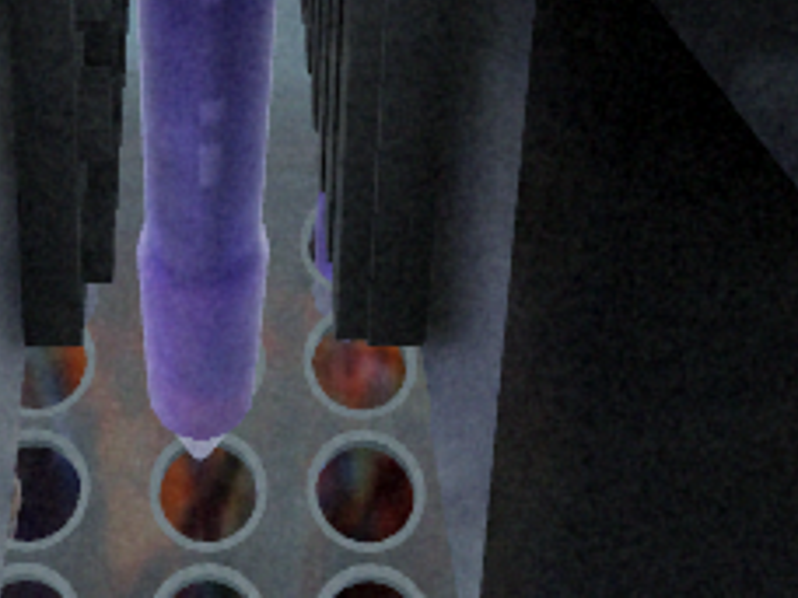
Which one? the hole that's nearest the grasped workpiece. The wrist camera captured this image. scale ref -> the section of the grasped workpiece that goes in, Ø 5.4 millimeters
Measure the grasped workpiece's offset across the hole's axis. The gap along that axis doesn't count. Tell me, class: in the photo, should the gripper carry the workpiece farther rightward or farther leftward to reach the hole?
It should carry it farther rightward.

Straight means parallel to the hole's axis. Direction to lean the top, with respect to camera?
Toward the camera.

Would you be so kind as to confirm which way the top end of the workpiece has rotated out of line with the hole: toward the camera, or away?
Away

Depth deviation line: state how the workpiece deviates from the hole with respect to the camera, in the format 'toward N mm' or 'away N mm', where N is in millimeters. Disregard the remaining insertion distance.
toward 4 mm

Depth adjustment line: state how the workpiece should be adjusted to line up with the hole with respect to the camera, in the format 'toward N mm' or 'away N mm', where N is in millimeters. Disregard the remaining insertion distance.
away 4 mm

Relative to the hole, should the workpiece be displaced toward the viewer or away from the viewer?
Away from the viewer
